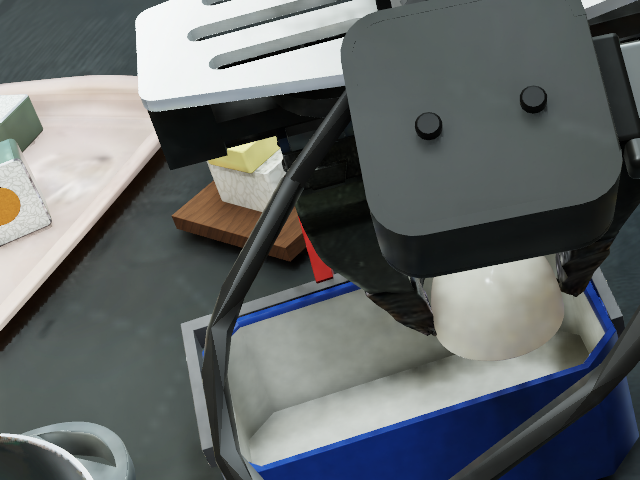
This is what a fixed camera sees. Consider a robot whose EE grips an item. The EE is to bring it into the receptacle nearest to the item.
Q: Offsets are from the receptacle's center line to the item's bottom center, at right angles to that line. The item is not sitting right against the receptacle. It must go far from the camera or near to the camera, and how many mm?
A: Far from the camera, by 7.6 mm.
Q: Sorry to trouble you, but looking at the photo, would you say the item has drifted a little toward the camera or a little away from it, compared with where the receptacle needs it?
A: toward
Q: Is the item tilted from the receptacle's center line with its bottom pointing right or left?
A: Left
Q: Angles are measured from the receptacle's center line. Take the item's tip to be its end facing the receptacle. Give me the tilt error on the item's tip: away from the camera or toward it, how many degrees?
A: Away from the camera, 2°
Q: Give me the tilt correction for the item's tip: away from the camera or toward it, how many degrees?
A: Toward the camera, 2°
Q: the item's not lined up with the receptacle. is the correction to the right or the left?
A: to the left
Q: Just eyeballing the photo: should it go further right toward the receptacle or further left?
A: It should go further left.
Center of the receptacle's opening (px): [397, 341]
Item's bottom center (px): [499, 320]
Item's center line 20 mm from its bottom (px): [489, 268]
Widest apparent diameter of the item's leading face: 131 px
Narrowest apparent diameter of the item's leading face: 83 px
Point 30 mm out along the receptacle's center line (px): [372, 264]
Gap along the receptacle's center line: 2.7 mm
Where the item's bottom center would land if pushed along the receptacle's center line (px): [501, 327]
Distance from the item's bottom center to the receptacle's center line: 31.9 mm
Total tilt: 4°
